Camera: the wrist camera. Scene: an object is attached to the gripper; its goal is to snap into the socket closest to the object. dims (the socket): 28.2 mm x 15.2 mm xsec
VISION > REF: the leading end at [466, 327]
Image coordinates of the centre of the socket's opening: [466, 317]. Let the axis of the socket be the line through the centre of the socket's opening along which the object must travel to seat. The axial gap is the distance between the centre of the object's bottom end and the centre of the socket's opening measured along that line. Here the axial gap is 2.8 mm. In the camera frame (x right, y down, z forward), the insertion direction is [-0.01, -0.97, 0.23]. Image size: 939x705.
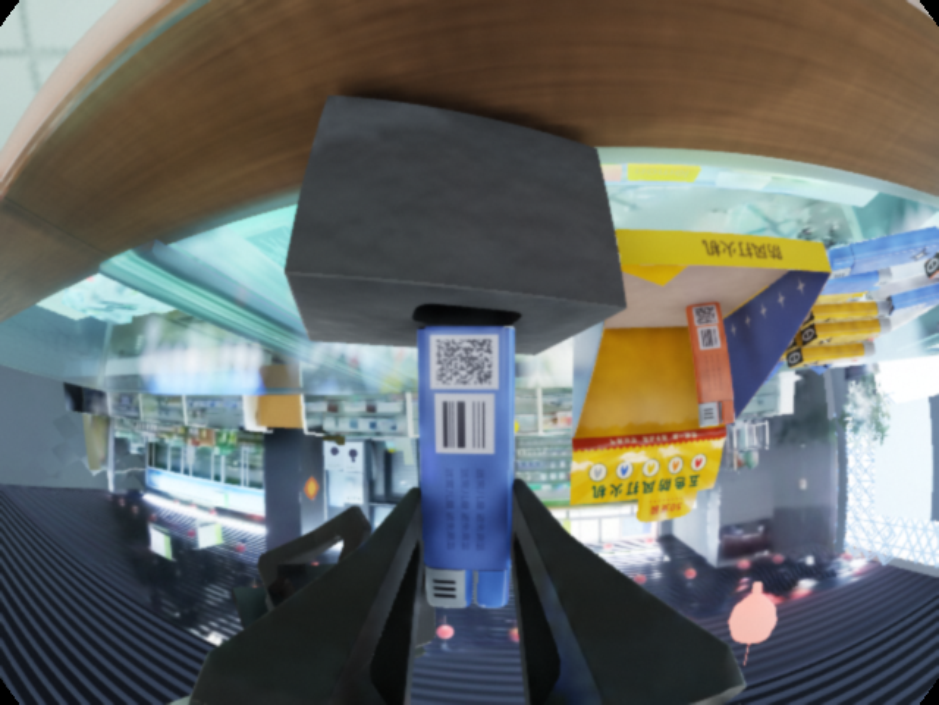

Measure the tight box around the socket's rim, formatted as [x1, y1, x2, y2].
[409, 302, 527, 329]
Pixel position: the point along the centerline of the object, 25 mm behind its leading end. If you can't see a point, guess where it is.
[467, 422]
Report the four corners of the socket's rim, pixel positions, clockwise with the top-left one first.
[418, 302], [527, 312], [505, 329], [409, 321]
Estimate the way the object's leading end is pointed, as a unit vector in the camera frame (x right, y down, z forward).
[-0.01, -1.00, -0.02]
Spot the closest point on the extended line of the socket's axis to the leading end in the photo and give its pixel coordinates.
[466, 327]
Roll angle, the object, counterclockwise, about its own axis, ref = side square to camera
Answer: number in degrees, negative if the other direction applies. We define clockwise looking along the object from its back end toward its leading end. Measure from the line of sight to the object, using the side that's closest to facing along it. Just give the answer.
6
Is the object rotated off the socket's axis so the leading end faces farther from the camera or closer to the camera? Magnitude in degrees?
15 degrees closer
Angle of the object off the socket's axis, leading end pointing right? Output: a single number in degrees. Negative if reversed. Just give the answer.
0
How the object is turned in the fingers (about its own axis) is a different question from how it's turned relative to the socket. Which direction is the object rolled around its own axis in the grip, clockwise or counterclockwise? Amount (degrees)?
5 degrees counterclockwise
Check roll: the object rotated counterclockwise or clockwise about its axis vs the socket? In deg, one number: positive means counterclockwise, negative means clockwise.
22
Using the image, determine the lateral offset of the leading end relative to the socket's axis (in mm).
0
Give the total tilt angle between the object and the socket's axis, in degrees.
15
